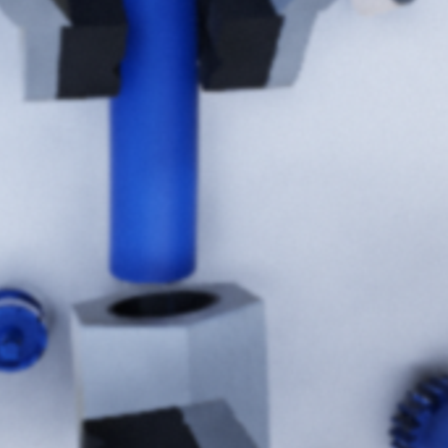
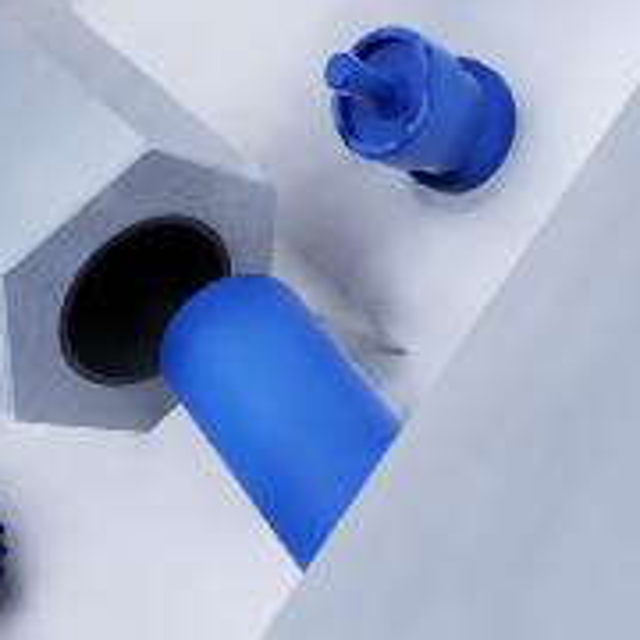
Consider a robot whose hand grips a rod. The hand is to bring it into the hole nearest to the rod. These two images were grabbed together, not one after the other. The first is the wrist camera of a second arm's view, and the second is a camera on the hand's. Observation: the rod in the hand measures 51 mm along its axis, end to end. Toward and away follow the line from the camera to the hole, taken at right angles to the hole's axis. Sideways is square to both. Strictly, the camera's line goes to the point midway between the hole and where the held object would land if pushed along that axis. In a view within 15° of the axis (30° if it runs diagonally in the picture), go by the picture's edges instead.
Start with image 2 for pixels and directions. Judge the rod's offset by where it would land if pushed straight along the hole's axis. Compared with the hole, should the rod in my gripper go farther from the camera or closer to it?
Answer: It should go closer to the camera.
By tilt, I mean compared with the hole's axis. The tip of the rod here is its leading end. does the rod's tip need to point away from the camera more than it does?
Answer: no
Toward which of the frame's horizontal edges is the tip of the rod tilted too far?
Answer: Toward the top edge
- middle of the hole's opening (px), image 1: [163, 303]
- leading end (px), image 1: [152, 272]
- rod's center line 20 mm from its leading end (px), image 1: [154, 156]
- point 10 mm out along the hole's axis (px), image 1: [159, 243]
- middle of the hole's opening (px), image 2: [148, 303]
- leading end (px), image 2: [230, 336]
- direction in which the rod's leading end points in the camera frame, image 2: [-0.54, -0.66, 0.53]
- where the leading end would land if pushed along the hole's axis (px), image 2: [205, 312]
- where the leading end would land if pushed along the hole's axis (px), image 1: [153, 295]
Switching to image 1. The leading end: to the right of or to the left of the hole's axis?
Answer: left
